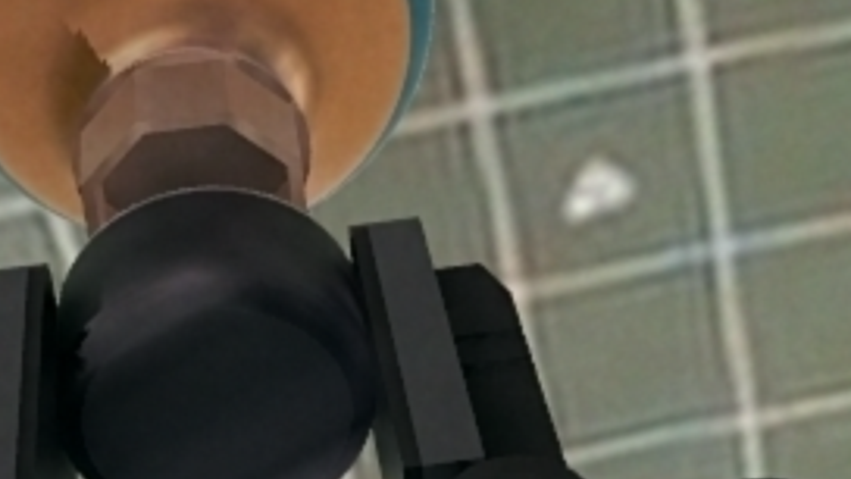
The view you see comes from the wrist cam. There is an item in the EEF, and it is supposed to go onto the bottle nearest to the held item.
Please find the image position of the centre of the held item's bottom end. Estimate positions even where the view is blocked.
(209, 303)
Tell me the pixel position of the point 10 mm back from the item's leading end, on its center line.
(213, 367)
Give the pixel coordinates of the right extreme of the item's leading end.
(357, 291)
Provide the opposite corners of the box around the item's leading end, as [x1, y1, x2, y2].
[60, 179, 357, 419]
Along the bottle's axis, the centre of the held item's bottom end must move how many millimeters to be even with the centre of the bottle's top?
12.4 mm
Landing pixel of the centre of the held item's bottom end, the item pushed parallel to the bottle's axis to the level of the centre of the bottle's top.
(204, 238)
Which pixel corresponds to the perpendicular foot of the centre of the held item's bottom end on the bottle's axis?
(202, 277)
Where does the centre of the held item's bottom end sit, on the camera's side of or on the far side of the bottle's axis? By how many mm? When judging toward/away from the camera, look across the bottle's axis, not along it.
3.0 mm to the far side
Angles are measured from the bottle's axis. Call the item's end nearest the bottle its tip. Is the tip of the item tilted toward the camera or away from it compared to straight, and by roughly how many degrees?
Toward the camera, 4°
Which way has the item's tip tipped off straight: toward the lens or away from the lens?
Toward the lens, by 4°.
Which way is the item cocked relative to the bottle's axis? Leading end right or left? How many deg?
0°
